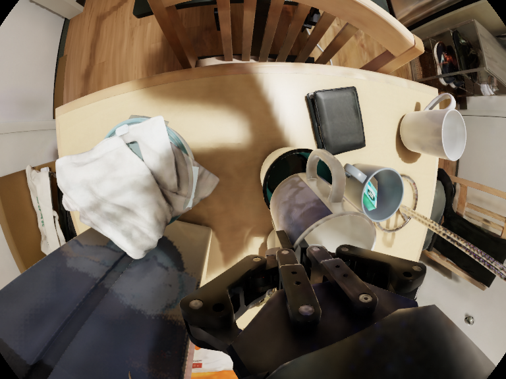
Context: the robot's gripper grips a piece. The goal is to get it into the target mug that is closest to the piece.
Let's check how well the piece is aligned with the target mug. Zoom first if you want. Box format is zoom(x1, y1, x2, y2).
zoom(240, 120, 390, 270)
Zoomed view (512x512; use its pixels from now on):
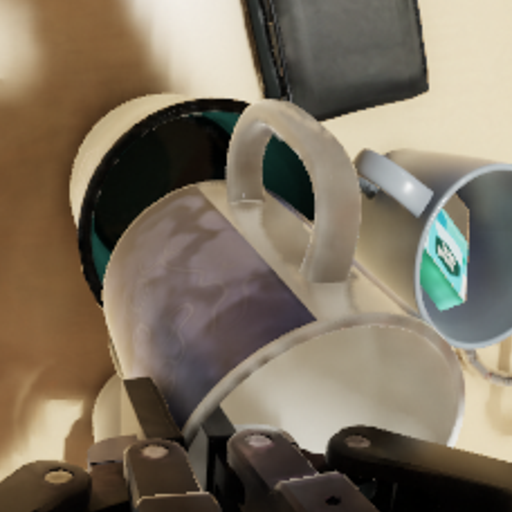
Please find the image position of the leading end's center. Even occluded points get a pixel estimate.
(211, 285)
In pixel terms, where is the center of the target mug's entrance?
(214, 234)
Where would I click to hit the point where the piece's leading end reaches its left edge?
(102, 290)
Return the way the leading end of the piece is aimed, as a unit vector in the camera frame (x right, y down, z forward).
[-0.09, -0.38, 0.92]
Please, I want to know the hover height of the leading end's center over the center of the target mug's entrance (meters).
0.0337 m
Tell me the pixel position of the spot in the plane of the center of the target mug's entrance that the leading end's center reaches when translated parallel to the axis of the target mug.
(188, 256)
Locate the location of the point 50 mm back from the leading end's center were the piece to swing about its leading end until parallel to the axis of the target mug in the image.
(259, 343)
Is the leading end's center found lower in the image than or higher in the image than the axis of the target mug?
Lower
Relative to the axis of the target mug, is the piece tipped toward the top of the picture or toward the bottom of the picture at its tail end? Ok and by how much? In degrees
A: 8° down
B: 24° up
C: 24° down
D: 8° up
A
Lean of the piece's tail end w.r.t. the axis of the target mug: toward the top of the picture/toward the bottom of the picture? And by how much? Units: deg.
Down, 8°
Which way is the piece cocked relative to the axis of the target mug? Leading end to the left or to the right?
Left
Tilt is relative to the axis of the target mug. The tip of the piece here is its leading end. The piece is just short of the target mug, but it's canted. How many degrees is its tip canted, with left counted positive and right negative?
+3°
